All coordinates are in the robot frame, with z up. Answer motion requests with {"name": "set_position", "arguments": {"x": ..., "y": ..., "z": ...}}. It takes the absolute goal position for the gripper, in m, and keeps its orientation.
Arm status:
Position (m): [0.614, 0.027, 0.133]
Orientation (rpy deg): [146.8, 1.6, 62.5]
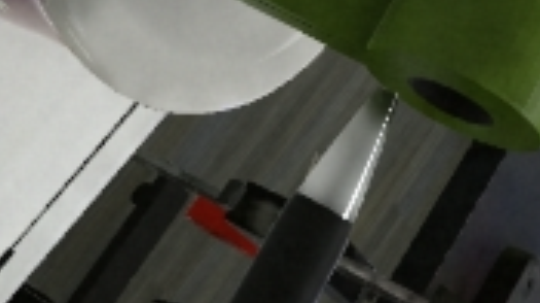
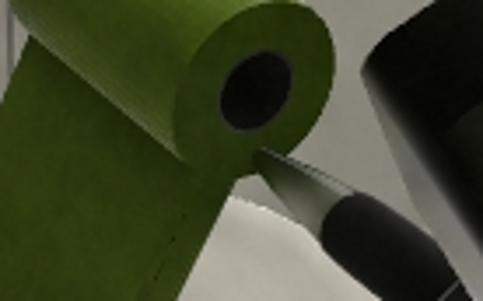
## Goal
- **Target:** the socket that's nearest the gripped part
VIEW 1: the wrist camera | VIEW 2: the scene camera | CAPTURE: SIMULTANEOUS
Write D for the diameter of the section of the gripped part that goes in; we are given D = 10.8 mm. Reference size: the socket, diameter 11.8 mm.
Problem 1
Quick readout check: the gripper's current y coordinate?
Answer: 0.027
